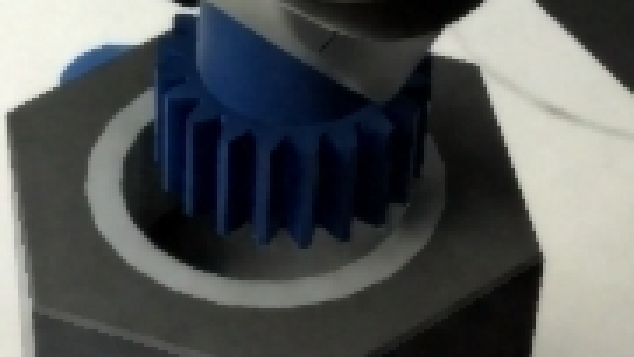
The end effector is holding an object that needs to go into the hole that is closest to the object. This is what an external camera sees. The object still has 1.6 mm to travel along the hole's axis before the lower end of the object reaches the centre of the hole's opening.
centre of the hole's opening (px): (264, 178)
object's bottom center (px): (288, 154)
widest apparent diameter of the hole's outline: 290 px
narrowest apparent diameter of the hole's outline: 197 px
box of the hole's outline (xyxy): [120, 84, 410, 281]
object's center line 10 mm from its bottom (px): (293, 64)
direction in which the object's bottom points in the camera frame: [0.04, 0.69, 0.72]
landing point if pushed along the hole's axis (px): (288, 168)
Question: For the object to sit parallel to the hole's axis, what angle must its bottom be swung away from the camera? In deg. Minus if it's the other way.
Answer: 0
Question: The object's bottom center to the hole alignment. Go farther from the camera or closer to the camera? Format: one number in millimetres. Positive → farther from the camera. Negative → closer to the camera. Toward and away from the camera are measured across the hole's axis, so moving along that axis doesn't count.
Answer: -1
